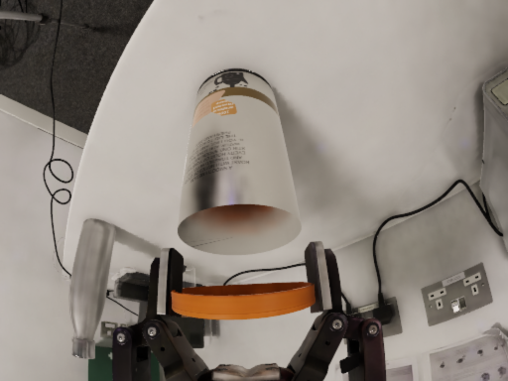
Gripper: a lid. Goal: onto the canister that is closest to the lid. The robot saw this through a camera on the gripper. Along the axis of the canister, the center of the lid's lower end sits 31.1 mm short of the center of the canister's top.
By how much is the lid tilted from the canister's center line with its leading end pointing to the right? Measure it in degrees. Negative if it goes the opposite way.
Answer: 0
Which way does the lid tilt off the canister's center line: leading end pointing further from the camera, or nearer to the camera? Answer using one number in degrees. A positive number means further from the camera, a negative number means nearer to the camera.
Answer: -15
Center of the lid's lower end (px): x=242, y=288
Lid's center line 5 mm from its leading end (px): x=243, y=297
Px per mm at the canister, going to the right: 1.7
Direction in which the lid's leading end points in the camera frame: [-0.06, -0.94, 0.32]
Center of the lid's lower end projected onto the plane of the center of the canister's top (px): x=240, y=236
